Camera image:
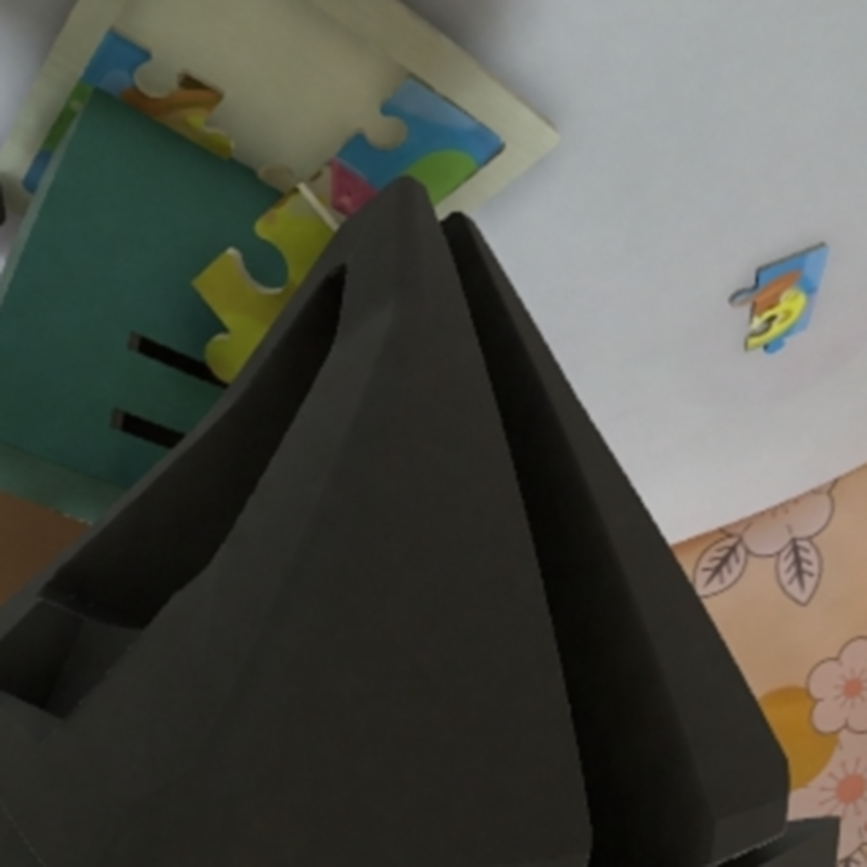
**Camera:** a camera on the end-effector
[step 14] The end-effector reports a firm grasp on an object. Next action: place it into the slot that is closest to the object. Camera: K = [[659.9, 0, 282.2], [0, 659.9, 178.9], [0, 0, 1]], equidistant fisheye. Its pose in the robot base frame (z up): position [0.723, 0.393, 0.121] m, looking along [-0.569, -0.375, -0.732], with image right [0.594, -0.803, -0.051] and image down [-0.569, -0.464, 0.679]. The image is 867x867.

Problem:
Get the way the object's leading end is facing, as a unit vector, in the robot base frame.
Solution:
[-1.00, 0.01, 0.01]
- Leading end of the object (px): (216, 369)
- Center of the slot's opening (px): (213, 375)
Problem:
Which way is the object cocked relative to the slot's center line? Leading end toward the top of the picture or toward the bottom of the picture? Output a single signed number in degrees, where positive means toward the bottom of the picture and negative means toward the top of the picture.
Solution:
0
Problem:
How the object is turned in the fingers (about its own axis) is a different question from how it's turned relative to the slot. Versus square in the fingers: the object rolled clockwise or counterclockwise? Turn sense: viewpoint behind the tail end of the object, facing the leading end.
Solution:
Clockwise
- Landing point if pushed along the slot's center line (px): (212, 372)
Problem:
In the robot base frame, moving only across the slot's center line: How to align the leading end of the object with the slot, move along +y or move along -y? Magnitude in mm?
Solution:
-y, 0.2 mm
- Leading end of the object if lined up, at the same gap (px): (216, 373)
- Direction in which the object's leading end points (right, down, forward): [-0.60, 0.57, 0.56]
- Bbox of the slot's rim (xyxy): [137, 335, 281, 410]
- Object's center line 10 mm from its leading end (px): (247, 347)
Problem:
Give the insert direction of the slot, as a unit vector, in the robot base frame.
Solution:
[-1.00, 0.00, 0.00]
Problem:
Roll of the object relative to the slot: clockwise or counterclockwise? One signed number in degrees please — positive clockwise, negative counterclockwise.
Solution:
+34
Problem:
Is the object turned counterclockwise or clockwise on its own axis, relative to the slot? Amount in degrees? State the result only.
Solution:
Clockwise, 34 degrees
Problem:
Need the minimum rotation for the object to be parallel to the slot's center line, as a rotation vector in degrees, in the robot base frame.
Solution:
[0, -1, 0]
